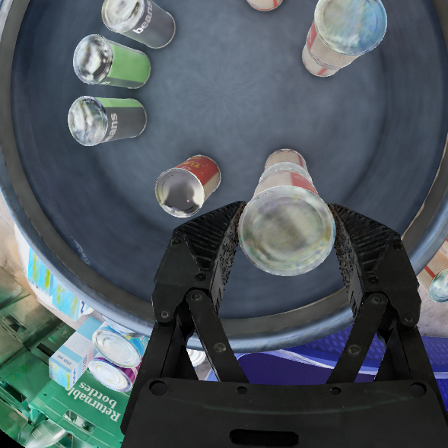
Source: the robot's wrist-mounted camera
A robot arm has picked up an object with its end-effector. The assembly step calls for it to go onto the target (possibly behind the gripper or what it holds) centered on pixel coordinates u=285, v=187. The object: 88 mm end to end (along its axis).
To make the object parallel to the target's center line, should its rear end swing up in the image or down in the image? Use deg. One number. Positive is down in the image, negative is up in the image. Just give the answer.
+6
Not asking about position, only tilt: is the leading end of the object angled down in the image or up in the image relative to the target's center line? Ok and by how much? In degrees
down, 6°
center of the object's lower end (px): (285, 201)
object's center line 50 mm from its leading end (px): (286, 216)
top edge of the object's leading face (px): (285, 169)
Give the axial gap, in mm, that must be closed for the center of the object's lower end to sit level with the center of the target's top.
Can't tell exactly from this far: roughly 27 to 59 mm. A closer look would settle it.
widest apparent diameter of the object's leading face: 65 px
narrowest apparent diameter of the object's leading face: 61 px
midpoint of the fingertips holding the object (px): (286, 204)
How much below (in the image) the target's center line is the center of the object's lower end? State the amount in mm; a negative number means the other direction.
-2.4
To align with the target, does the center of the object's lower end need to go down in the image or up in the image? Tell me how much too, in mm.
down, 2.4 mm
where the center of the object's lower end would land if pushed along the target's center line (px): (286, 185)
